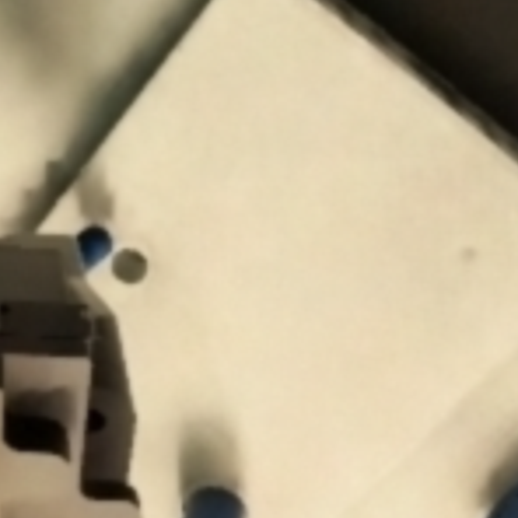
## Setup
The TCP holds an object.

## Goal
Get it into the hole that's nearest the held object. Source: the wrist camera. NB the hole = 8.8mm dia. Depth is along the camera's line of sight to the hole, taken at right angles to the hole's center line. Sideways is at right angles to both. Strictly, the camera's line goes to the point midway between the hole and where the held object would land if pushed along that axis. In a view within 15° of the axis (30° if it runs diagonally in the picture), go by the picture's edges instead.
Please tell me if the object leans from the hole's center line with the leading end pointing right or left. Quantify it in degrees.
Right, 8°

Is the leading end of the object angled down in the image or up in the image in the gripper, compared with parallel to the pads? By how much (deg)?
Down, 2°

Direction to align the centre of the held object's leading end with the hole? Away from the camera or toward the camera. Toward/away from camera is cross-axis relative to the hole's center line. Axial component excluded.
Away

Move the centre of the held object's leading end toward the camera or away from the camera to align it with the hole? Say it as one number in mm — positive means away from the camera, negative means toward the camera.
5
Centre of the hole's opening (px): (129, 266)
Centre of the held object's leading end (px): (96, 241)
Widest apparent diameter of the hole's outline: 38 px
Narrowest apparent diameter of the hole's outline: 34 px
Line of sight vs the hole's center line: 26°
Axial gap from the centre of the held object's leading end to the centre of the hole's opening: 7 mm
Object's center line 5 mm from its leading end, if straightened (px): (91, 249)
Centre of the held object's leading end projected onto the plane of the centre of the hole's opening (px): (104, 230)
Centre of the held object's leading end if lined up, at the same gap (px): (122, 278)
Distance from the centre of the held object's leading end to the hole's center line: 10 mm
